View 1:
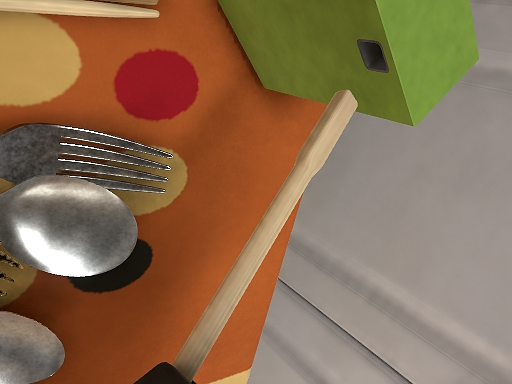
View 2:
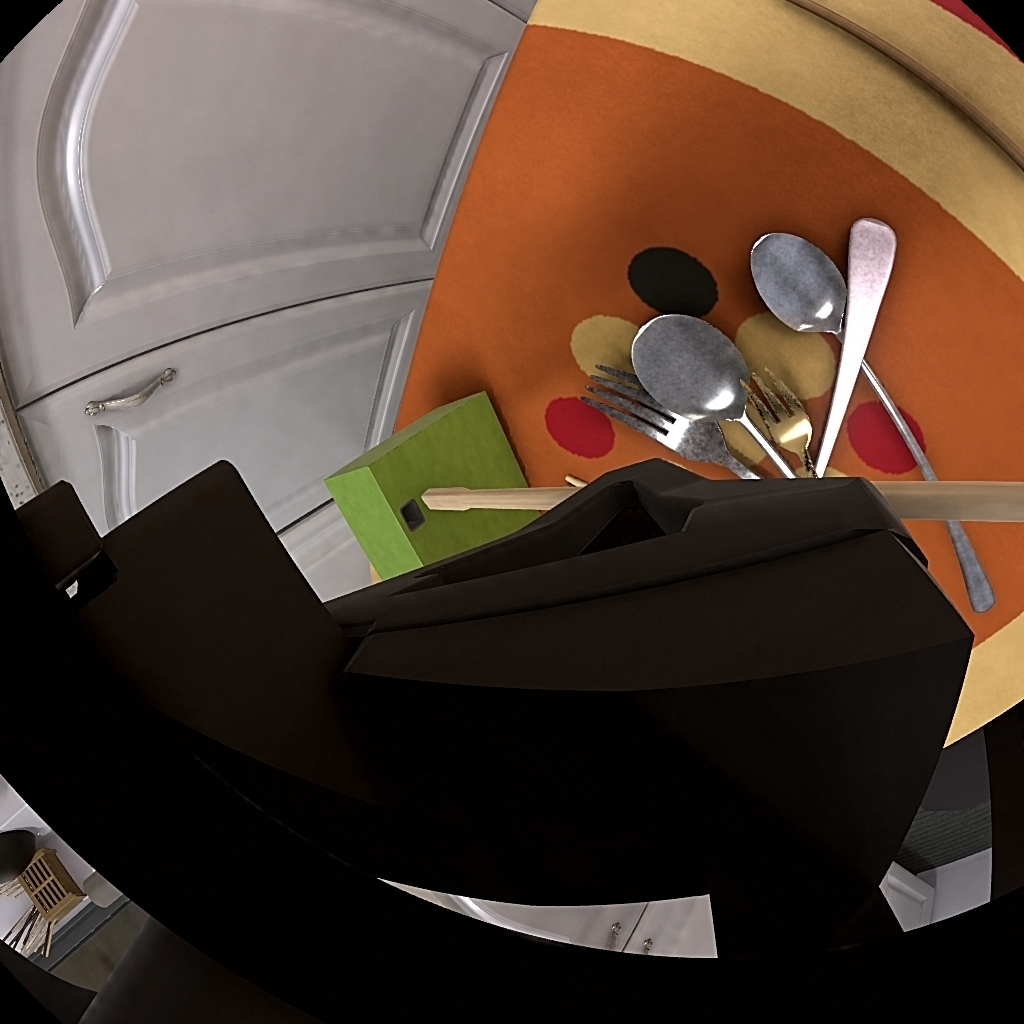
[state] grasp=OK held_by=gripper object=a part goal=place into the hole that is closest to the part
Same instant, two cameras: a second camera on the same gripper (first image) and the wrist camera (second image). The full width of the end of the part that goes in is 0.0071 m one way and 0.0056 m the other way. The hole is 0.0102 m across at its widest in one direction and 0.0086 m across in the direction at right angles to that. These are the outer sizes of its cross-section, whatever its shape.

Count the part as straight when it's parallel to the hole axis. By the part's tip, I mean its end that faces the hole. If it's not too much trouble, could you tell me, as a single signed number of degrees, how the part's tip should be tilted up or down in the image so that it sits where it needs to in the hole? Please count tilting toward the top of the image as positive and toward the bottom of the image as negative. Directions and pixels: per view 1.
-11.3°

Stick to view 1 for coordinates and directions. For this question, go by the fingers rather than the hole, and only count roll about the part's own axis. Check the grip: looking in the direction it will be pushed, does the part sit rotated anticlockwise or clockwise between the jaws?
It sits rotated anticlockwise between the jaws.

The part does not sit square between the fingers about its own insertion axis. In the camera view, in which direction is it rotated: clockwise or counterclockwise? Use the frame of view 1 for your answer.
Counterclockwise

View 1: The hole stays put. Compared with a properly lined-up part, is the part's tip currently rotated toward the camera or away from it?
The tip is rotated 11.5° away from the camera.

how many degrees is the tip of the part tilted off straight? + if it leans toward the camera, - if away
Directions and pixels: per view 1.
-11.5°

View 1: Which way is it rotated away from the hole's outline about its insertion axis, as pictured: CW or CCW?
CCW

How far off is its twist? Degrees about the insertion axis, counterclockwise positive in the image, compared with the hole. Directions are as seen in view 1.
+10.1

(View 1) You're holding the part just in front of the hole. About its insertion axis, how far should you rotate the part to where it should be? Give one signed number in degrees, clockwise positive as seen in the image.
+10.1°

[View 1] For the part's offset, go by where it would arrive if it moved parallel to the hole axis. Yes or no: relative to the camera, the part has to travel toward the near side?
Yes

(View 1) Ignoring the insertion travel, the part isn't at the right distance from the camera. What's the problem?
It's too far from the camera.

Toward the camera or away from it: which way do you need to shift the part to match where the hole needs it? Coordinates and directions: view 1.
Toward

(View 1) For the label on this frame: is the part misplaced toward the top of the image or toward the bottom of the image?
Bottom

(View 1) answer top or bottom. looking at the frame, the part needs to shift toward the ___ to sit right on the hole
top
